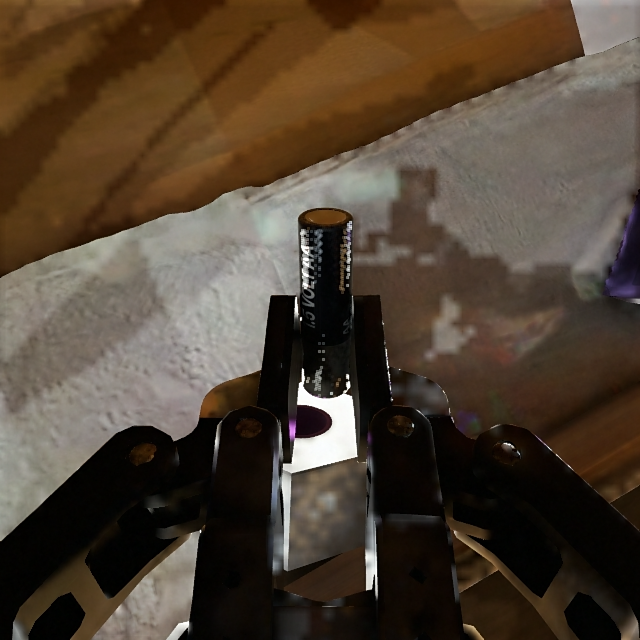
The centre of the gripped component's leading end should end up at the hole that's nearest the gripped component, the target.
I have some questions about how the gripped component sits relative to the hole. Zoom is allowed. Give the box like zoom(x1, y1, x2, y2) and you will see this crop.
zoom(200, 160, 520, 480)
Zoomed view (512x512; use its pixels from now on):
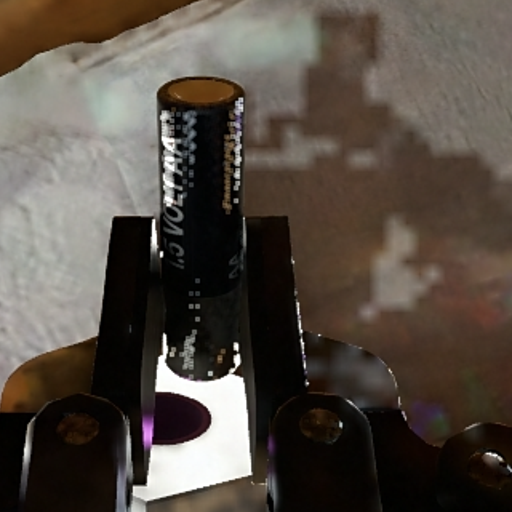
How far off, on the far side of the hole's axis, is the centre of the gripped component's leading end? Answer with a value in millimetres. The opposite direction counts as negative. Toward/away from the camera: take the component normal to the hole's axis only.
-1.8
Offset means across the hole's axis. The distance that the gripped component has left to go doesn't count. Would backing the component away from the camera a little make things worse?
No
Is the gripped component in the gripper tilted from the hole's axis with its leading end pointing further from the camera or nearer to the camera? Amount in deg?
11° further
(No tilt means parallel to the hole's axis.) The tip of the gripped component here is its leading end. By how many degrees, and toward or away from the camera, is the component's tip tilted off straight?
11 degrees, away from the camera.
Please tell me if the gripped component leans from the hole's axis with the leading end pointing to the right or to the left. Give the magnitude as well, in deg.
1° right
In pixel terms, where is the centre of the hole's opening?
[160, 416]
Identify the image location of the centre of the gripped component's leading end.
[202, 364]
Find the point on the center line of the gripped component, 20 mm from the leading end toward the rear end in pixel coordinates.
[205, 263]
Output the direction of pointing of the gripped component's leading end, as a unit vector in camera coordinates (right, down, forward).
[-0.02, 0.87, 0.50]
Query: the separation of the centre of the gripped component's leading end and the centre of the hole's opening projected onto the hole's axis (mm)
11.7
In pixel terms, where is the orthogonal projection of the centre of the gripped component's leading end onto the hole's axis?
[163, 357]
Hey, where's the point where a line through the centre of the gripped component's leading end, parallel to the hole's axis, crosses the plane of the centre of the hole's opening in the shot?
[198, 423]
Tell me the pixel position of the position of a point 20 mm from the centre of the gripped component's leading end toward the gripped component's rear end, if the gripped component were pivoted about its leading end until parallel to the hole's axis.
[208, 254]
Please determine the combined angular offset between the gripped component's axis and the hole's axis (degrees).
11
